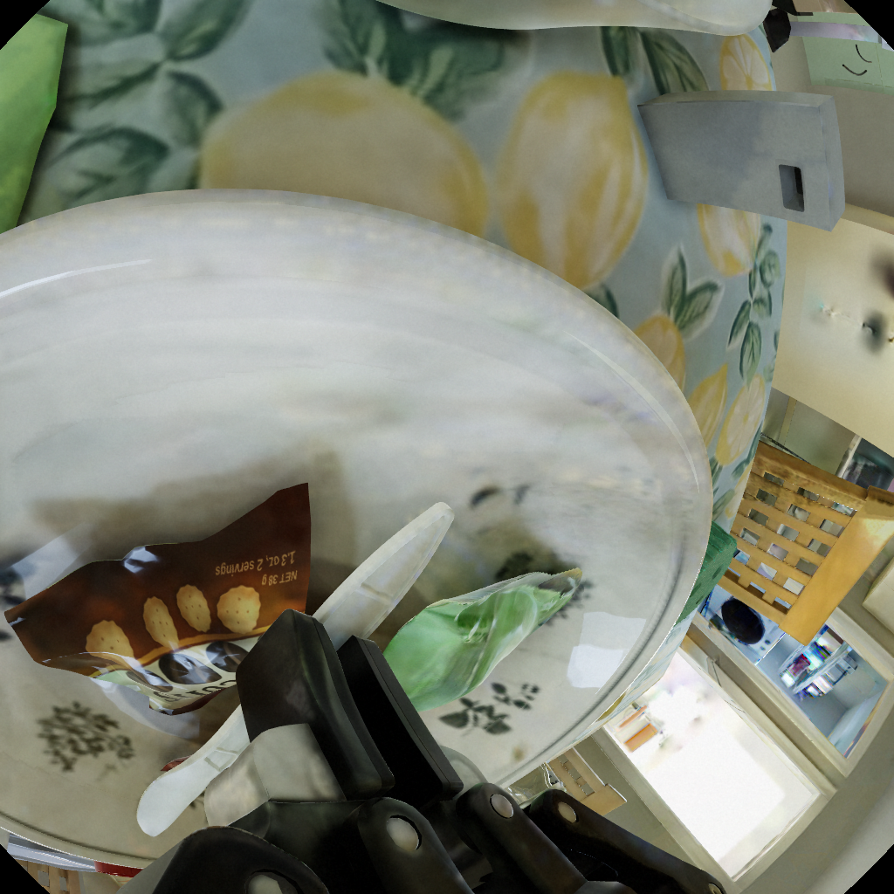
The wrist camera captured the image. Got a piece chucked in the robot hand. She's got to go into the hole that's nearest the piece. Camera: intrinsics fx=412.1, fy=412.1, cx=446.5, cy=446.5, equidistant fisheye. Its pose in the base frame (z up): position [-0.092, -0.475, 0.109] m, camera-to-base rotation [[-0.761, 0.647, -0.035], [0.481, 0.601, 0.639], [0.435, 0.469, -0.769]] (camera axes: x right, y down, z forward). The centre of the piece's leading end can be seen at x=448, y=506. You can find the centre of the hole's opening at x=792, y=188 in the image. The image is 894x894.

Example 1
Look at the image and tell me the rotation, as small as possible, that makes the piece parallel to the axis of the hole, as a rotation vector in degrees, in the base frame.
[0, 6, -6]
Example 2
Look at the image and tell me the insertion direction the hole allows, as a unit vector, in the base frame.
[-1.00, 0.00, 0.00]
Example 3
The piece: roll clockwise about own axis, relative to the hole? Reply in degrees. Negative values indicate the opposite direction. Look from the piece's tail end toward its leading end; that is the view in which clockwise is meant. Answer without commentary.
-5
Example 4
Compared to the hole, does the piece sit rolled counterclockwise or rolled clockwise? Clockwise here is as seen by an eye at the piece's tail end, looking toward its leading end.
Counterclockwise
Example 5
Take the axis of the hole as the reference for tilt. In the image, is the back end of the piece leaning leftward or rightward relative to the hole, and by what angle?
Rightward, 8°
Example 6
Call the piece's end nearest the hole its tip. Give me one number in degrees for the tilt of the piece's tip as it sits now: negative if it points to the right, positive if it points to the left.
+8°
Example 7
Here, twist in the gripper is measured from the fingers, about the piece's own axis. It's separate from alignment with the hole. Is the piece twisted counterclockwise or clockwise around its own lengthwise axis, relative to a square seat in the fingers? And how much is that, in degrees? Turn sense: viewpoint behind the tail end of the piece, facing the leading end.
1° counterclockwise
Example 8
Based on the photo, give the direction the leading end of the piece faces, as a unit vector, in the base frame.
[-0.99, -0.10, -0.11]
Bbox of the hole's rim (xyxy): [778, 163, 804, 212]
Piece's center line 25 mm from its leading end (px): x=361, y=604
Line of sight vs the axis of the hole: 28°
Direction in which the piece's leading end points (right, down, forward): [0.66, -0.75, 0.05]
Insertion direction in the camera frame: [0.76, -0.65, 0.04]
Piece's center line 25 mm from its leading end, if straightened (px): x=347, y=590
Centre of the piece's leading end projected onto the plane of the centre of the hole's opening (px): x=792, y=187
